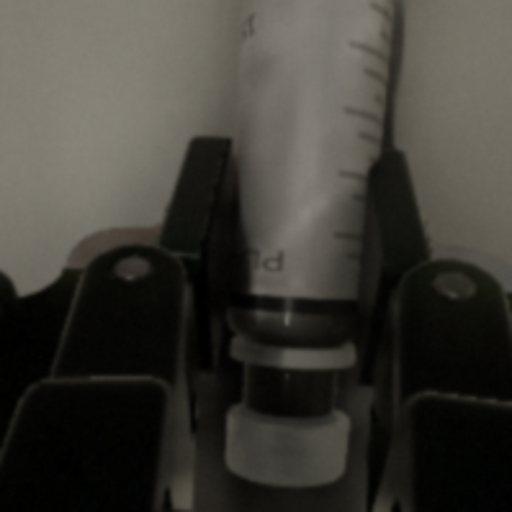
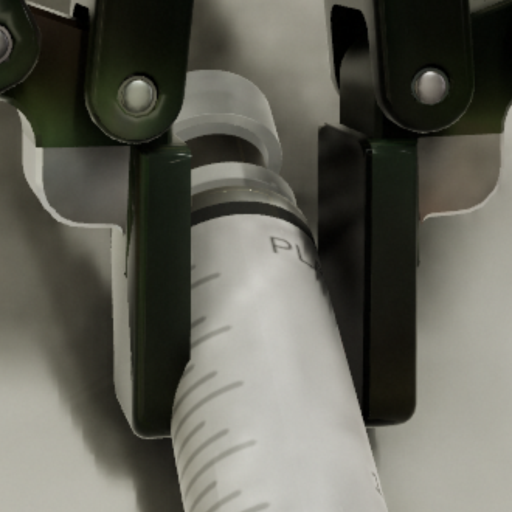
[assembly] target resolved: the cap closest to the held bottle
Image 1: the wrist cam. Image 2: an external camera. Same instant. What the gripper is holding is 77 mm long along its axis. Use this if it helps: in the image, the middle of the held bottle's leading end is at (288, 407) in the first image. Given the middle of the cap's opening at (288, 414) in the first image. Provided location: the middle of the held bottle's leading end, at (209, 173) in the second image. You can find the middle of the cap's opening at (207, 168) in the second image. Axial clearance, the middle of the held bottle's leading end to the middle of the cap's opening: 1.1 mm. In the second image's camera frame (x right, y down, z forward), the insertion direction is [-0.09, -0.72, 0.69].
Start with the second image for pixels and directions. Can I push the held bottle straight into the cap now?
Yes. It's lined up and straight, so guide it straight in.
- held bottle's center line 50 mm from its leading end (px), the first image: (309, 116)
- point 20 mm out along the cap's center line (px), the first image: (297, 303)
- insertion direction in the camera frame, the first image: [-0.07, 0.98, 0.16]
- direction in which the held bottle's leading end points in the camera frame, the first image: [-0.06, 0.98, 0.17]
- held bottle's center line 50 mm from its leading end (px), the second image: (270, 447)
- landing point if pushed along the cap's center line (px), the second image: (208, 168)
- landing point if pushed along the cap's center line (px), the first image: (287, 414)
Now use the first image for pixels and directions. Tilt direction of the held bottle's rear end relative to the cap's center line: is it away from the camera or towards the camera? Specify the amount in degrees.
0°
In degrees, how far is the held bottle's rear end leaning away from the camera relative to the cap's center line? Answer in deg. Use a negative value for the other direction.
0
